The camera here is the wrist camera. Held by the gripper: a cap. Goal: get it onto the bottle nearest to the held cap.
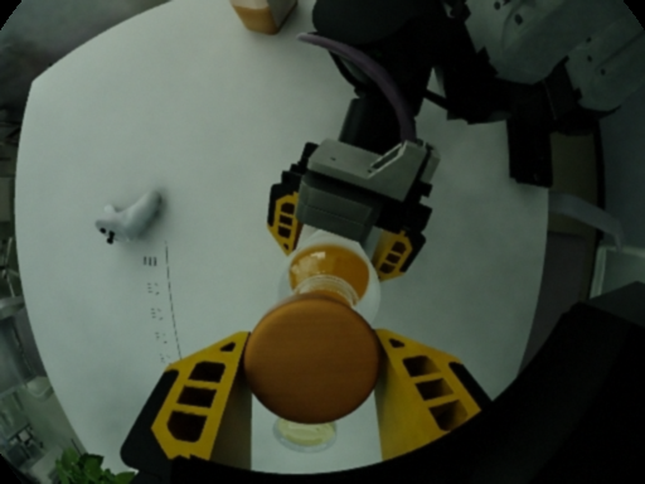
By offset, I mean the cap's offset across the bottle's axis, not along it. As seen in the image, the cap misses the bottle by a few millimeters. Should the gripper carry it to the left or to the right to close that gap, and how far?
To the right, 3 mm
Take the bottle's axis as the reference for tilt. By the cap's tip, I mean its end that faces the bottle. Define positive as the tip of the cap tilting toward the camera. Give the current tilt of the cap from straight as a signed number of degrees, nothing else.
-14
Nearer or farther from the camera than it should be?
farther
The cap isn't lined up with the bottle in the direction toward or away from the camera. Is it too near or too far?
Too far
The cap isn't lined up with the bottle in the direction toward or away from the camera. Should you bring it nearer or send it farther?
Nearer
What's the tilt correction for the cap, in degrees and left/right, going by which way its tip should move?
7° right
